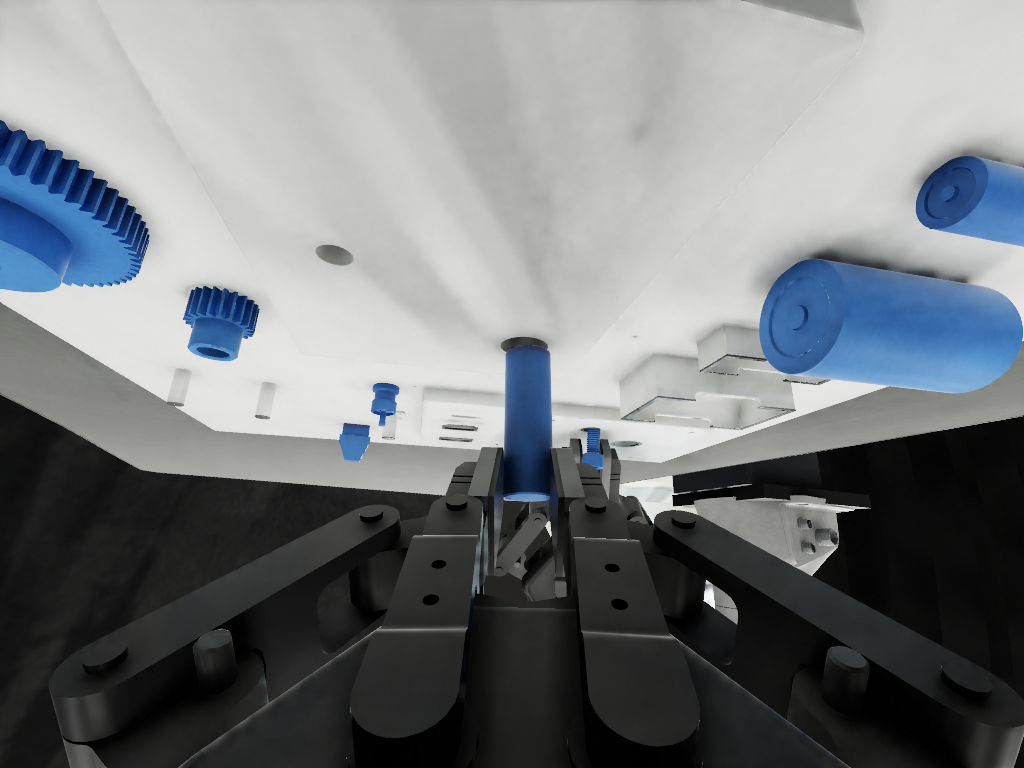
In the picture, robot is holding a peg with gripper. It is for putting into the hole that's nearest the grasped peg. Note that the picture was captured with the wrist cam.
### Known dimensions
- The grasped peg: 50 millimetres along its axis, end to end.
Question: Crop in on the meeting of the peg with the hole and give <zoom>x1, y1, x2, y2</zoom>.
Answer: <zoom>390, 310, 630, 550</zoom>
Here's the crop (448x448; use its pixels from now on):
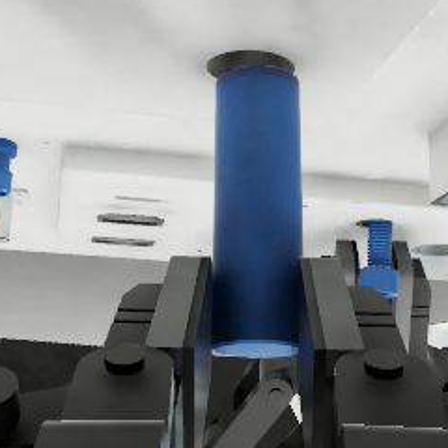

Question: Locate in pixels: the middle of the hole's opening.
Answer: (250, 69)

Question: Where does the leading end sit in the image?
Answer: (257, 82)

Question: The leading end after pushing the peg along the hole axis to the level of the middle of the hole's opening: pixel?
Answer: (257, 68)

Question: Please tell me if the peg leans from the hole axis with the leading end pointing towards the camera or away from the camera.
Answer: Away

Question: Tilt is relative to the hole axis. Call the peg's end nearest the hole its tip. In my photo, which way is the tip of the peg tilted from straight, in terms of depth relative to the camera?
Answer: Away from the camera

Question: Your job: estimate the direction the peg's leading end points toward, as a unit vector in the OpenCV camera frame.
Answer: [0.01, -0.93, 0.37]

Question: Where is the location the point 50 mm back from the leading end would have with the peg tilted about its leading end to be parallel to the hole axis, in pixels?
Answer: (250, 350)

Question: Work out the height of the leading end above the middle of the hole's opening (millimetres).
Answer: 2.7 mm
